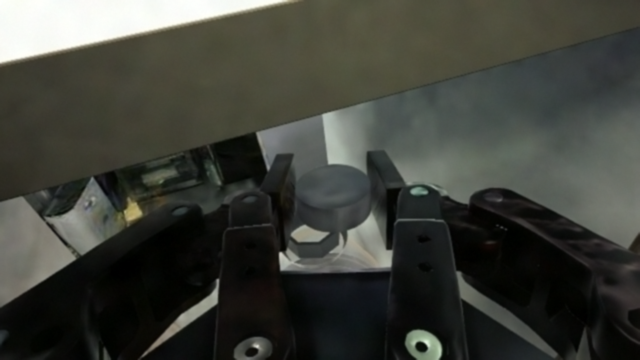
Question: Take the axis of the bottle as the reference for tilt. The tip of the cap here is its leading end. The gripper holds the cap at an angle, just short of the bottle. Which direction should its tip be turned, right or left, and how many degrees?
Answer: Right, 2.1 degrees
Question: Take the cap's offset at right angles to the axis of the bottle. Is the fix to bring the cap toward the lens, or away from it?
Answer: Toward the lens, 2.5 mm.
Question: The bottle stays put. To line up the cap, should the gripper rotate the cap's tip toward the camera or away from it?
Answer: Rotate the tip 6.2° away from the camera.
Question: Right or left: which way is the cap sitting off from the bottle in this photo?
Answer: right
